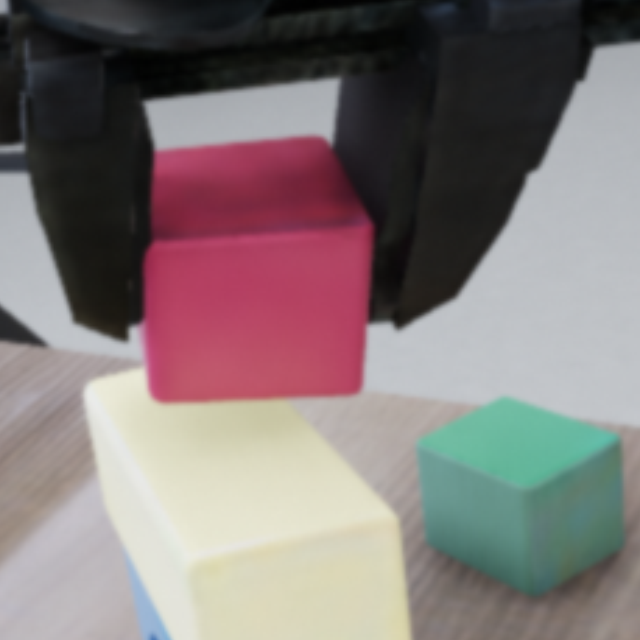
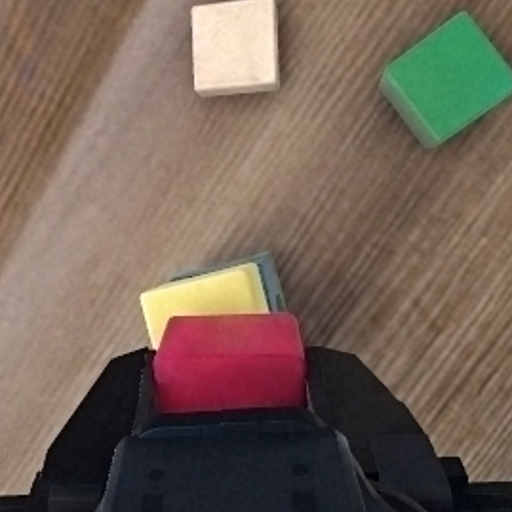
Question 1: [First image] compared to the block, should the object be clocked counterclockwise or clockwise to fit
counterclockwise

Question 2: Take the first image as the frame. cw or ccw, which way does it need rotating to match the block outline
ccw

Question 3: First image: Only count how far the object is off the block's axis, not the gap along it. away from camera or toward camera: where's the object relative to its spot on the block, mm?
away from camera, 8 mm

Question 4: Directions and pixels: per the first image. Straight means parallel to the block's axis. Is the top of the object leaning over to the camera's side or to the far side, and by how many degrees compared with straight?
To the camera's side, 10 degrees.

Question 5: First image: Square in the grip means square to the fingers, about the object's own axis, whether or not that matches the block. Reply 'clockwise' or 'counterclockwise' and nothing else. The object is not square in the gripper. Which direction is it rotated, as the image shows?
clockwise

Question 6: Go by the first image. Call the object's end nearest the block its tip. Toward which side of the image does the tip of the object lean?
Left

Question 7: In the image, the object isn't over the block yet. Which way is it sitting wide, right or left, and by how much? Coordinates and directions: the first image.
Right, 5 mm
